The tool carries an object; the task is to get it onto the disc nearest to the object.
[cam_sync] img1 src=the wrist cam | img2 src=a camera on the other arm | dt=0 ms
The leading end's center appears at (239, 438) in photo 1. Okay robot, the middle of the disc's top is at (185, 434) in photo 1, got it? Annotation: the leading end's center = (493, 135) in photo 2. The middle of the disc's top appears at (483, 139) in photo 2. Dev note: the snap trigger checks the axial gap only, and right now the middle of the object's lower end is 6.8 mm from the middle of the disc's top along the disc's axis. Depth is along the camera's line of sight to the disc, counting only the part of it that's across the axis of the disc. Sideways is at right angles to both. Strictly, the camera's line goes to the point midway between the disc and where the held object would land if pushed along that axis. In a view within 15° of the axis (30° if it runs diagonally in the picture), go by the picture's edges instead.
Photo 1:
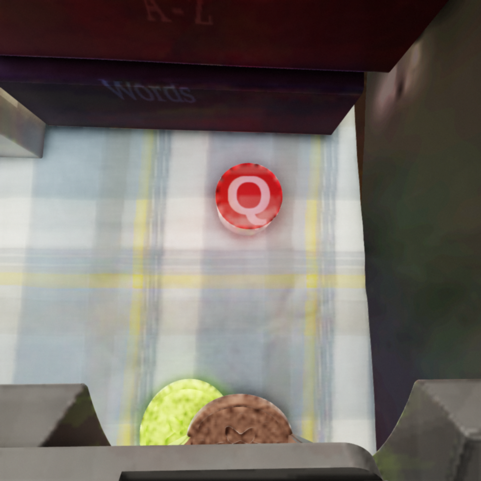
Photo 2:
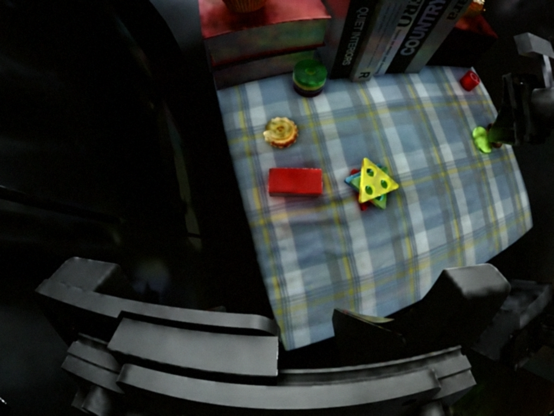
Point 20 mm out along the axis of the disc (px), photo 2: (491, 135)

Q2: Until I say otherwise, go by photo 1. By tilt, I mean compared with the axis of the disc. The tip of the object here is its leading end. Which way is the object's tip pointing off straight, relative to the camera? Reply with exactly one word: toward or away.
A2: toward
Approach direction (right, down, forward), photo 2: [0.02, 0.14, 0.99]

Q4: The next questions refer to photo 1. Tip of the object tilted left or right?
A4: Left

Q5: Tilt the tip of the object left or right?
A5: Right
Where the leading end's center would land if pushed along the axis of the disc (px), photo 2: (491, 137)

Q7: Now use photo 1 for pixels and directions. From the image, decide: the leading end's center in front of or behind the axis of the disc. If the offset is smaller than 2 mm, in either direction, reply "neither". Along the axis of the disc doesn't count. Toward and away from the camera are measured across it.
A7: In front

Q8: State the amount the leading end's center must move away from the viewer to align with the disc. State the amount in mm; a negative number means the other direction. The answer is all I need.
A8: 3.9
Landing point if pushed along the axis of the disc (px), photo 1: (239, 430)
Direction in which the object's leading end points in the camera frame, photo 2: [-0.04, -0.06, 1.00]
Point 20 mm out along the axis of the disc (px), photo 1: (178, 460)
